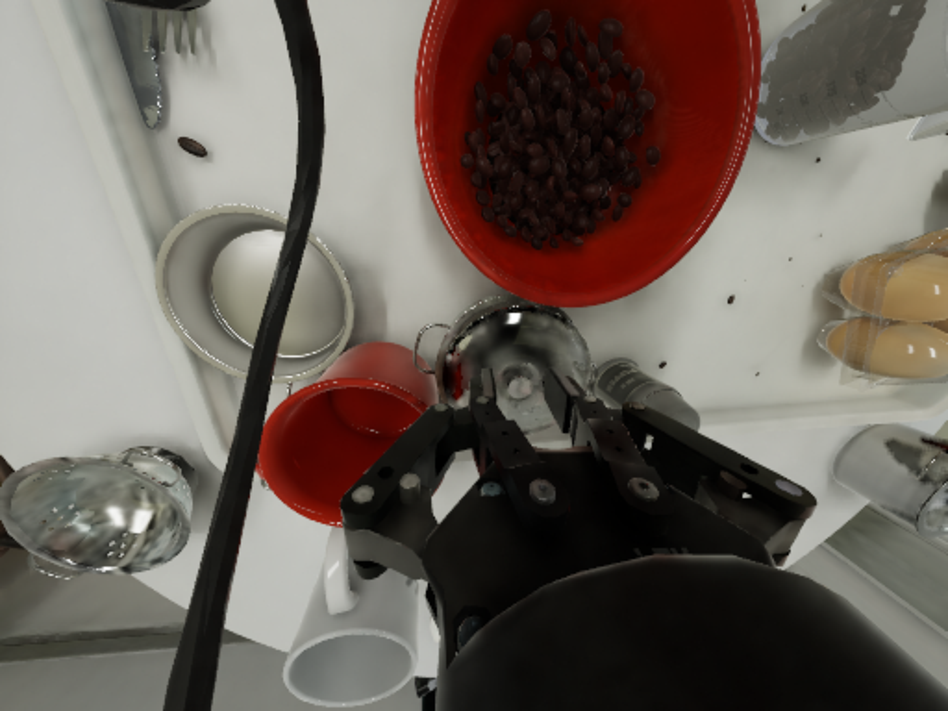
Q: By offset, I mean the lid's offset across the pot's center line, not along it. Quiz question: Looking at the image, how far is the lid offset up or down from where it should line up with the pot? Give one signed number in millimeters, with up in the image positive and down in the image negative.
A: -2.1 mm
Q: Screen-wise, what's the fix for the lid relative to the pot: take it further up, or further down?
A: Take it further up on the screen.
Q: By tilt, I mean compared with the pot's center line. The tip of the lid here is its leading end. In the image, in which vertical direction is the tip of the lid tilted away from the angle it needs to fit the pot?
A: Up
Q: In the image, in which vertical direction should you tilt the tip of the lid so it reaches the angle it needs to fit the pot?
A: Down
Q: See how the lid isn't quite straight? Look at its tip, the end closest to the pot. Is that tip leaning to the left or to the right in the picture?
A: Right
